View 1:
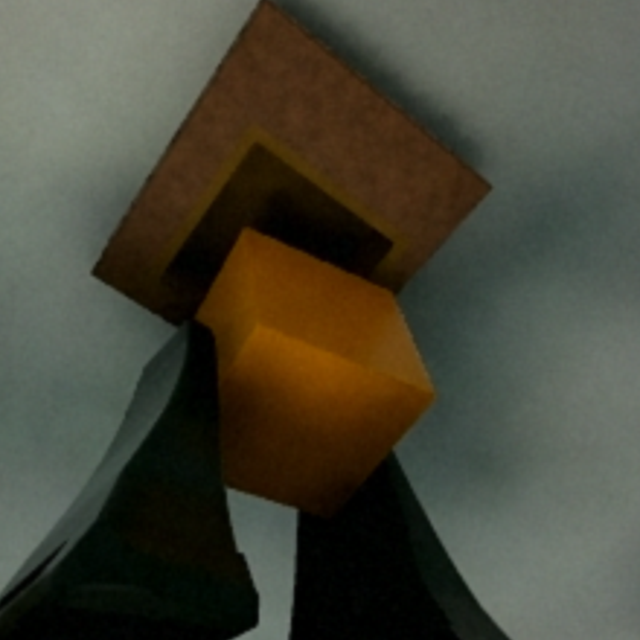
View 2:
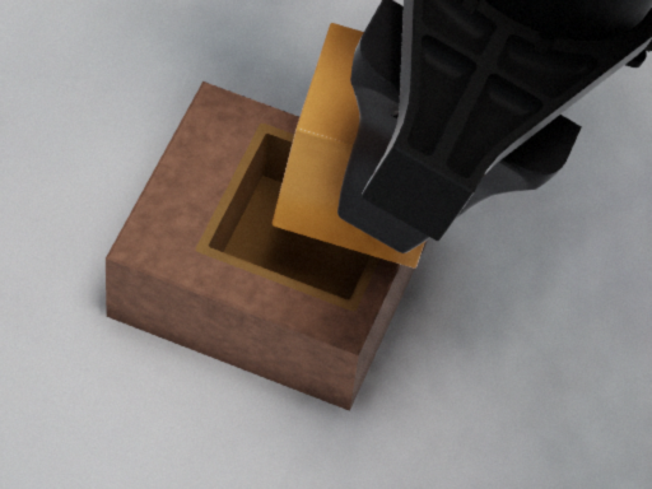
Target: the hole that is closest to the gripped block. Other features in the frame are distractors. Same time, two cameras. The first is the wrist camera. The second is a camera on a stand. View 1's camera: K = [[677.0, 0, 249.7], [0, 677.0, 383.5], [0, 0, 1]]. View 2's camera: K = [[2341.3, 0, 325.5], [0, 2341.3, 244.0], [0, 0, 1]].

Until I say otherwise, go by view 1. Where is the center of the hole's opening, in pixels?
(274, 262)
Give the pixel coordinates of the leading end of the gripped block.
(279, 324)
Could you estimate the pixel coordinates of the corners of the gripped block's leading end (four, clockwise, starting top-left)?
(245, 223), (393, 291), (307, 407), (172, 356)
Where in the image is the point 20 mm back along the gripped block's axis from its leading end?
(288, 374)
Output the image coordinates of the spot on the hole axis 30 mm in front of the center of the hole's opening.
(279, 316)
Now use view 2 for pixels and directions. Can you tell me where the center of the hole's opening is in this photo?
(306, 214)
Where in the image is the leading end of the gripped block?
(358, 193)
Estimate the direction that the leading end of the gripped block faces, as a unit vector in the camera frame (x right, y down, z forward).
[-0.18, 0.61, 0.77]
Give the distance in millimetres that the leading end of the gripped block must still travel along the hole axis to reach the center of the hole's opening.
4.2 mm
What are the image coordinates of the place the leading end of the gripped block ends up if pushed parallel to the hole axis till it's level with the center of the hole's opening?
(357, 202)
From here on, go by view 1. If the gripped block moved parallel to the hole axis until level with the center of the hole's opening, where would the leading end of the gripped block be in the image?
(279, 317)
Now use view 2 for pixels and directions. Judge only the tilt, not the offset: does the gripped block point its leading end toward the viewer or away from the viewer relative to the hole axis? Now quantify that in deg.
6° toward
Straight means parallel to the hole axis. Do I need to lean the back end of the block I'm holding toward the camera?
Yes.
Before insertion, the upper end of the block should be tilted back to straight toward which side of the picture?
Left
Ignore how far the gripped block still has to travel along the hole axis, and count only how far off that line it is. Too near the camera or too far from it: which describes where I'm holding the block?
Too far from it.
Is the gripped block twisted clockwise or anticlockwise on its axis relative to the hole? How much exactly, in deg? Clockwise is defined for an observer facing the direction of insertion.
8° anticlockwise
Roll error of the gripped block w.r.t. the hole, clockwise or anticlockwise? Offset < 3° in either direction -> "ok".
anticlockwise
